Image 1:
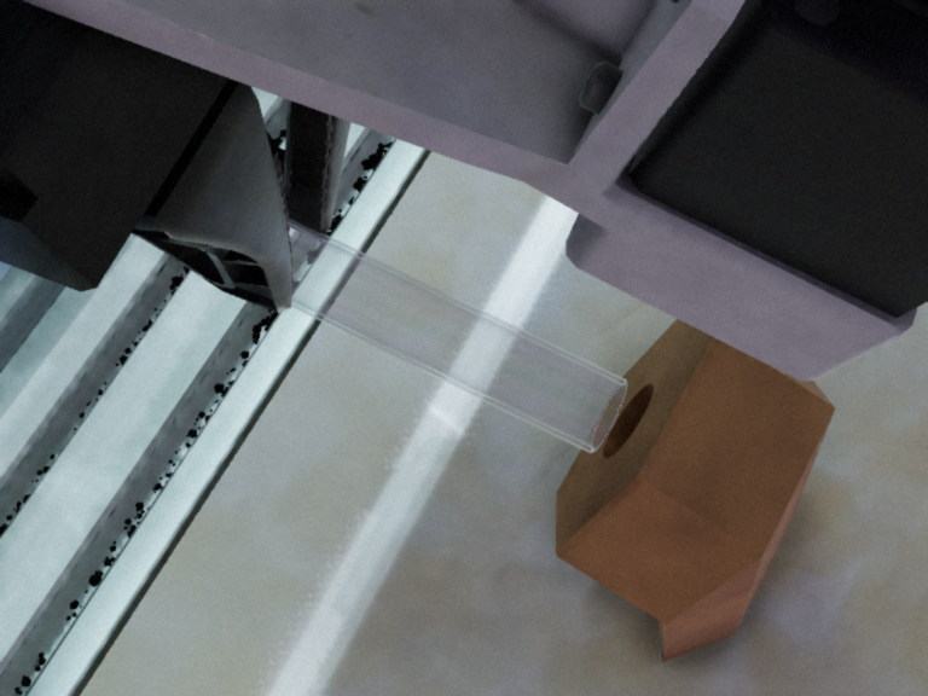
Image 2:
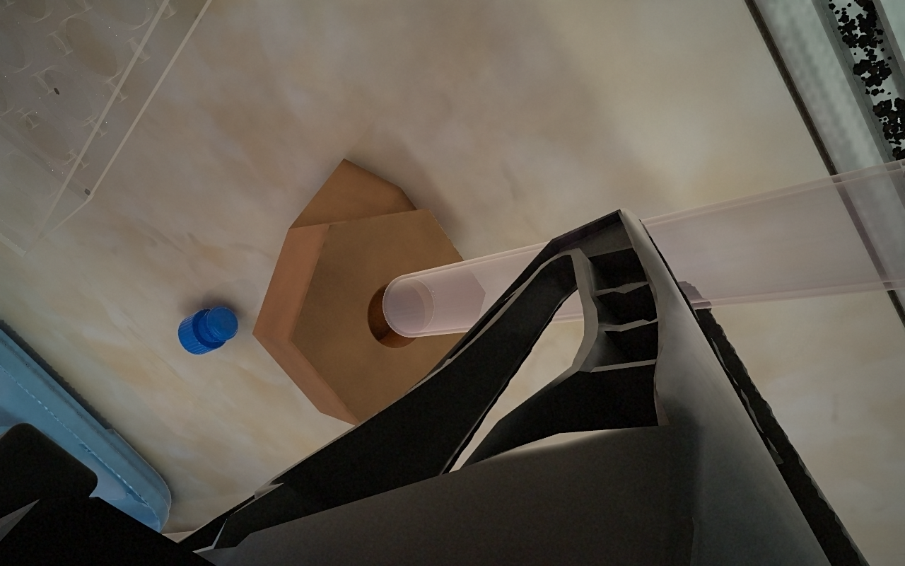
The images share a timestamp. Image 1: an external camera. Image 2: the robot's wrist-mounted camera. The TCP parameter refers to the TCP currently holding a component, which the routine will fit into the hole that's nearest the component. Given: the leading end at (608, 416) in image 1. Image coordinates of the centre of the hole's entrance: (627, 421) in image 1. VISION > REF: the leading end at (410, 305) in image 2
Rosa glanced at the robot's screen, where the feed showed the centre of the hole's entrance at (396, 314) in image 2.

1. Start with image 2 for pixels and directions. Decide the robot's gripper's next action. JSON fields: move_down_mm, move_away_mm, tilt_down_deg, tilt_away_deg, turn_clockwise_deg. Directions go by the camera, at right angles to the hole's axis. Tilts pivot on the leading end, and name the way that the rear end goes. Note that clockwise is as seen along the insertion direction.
{"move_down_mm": 2.4, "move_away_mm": -1.8, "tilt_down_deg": 7, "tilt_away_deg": 2, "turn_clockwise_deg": 0}
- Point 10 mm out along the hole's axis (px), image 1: (582, 392)
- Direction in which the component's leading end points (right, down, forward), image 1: [0.90, 0.44, 0.03]
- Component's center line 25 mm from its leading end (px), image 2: (469, 296)
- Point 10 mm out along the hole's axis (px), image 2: (418, 316)
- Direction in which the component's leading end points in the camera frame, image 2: [-0.55, 0.11, 0.83]
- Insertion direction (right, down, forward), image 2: [-0.57, -0.01, 0.82]
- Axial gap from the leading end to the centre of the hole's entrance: 2.9 mm
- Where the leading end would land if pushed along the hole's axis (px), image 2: (404, 305)
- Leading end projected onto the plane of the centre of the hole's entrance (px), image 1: (621, 424)
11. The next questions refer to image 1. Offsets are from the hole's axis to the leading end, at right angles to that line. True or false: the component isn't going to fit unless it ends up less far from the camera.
True
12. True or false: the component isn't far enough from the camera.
False
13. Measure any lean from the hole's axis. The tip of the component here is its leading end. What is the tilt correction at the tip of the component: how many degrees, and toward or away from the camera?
1.6° away from the camera
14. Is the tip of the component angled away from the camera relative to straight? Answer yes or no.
no
